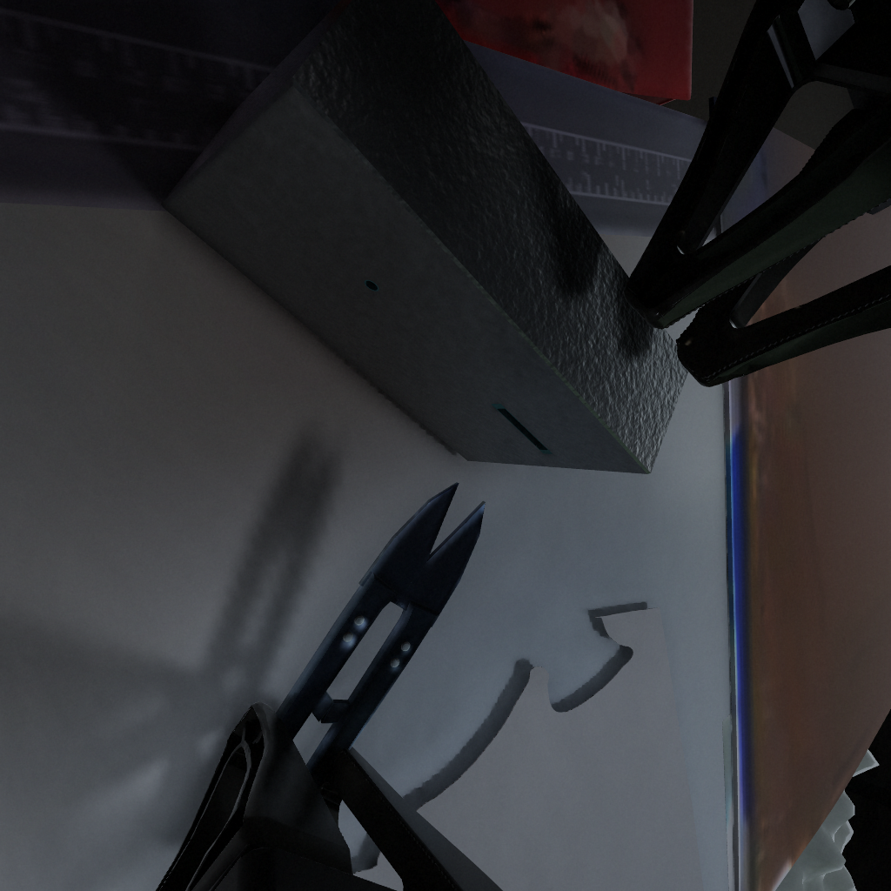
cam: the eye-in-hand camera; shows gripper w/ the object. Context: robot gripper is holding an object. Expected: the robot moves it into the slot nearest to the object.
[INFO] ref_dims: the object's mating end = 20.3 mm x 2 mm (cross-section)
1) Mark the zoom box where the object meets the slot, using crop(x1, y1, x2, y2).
crop(270, 280, 740, 750)
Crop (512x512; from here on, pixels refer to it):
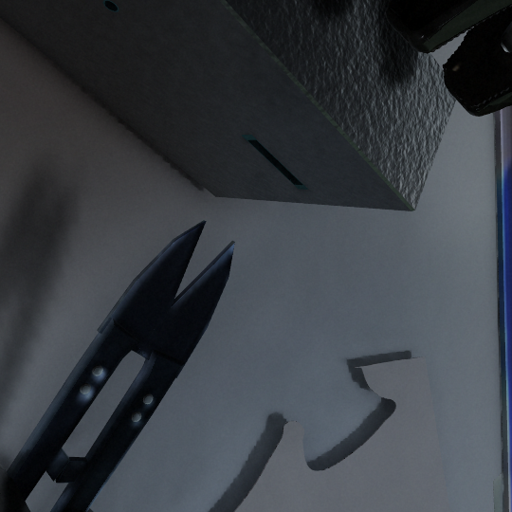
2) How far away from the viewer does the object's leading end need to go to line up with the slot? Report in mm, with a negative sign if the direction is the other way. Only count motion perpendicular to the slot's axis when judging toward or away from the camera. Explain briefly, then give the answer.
Leading end at [219, 230], slot at [276, 163]
Gap along the axis ≈ 22.6 mm
Pushed straight in, it lands at [254, 156]
Its miss has a component of 2.3 px away from the viewer
Scale that way ≈ 1.5 px/mm
Offset = 2.3 / 1.5 = 1.5 mm
Final answer: -1.5
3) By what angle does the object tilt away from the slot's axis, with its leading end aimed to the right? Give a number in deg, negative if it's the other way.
+8
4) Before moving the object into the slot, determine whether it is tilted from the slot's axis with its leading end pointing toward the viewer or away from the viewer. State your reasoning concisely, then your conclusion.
If it were straight, the object would be seen about 74° from end-on
It's seen about 86° from end-on
Its tail end leans 86 - 74 = 12° away from the viewer, so its leading end points toward the viewer
Final answer: toward
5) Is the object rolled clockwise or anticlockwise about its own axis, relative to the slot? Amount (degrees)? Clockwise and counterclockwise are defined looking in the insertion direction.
13 degrees anticlockwise
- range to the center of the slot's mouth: 17.6 cm
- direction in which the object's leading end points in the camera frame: [0.55, -0.83, 0.11]
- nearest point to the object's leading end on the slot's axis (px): [241, 239]
